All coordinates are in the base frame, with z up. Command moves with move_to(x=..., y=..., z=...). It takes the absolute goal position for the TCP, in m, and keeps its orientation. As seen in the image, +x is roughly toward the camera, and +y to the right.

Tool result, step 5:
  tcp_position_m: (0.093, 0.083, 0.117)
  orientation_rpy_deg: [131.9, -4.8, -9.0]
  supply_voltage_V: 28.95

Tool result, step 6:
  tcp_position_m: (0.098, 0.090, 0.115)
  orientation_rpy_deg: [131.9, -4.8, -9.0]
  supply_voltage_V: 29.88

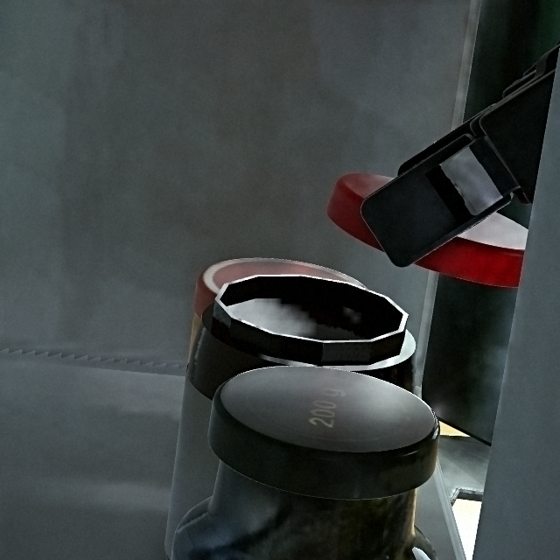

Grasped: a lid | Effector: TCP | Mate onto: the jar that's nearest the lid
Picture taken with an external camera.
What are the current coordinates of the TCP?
(0.098, 0.090, 0.115)
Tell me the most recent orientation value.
[131.9, -4.8, -9.0]
